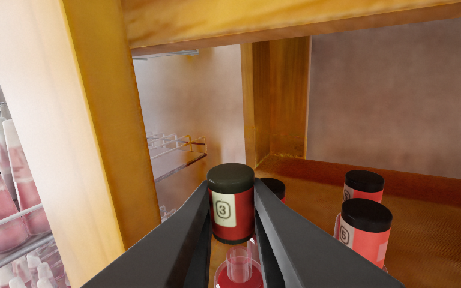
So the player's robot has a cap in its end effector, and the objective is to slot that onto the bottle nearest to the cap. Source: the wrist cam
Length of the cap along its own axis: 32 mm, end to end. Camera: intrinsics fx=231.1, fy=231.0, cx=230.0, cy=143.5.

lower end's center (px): [233, 229]
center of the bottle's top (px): [238, 254]
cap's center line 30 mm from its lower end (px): [230, 174]
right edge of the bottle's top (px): [251, 254]
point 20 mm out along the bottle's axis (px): [237, 221]
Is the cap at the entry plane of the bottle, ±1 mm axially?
no
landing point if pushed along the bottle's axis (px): [235, 251]
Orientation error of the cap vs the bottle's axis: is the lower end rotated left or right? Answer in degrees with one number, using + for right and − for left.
0
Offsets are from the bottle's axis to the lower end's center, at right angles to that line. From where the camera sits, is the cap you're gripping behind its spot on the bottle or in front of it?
Behind
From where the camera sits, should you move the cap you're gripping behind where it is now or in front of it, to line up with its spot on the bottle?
In front
